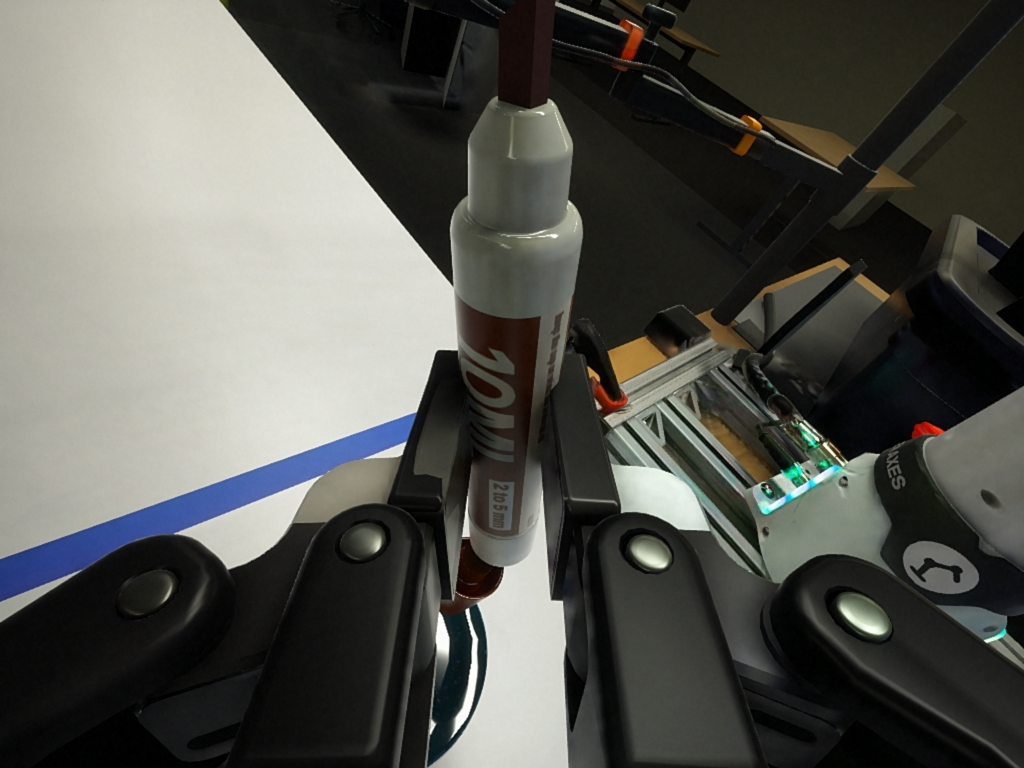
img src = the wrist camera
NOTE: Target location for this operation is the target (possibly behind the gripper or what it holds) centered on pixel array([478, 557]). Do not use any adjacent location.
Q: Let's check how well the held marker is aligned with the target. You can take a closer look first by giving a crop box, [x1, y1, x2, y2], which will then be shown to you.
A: [440, 460, 600, 620]
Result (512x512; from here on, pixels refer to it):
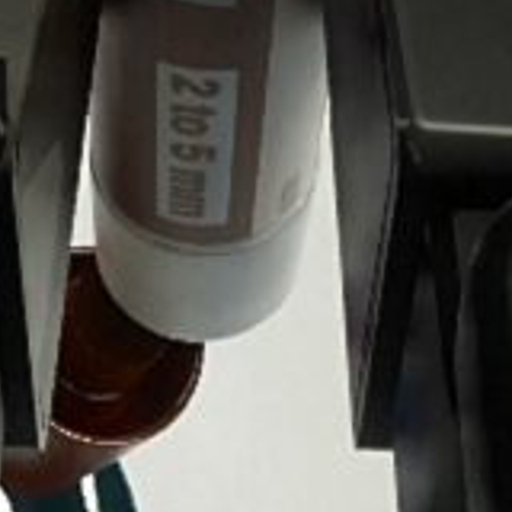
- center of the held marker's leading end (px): (200, 238)
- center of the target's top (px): (123, 310)
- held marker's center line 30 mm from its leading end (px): (209, 47)
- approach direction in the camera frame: [-0.36, 0.63, 0.69]
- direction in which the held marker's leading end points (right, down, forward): [-0.04, 0.68, 0.73]
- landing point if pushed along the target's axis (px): (180, 262)
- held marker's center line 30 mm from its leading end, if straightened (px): (348, 68)
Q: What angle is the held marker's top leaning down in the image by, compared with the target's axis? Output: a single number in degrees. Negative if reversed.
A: -1
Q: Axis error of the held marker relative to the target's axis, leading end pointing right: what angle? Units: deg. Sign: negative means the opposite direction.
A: 19
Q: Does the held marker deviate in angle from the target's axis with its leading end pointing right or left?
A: right
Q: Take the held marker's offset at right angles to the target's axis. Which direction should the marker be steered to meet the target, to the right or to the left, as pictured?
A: It should be steered to the left.
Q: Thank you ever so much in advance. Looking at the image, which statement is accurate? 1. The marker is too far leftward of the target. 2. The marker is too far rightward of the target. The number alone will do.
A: 2
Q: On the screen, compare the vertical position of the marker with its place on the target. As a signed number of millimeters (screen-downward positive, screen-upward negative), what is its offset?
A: -5 mm
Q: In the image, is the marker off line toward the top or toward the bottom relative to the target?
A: Toward the top
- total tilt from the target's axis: 19°
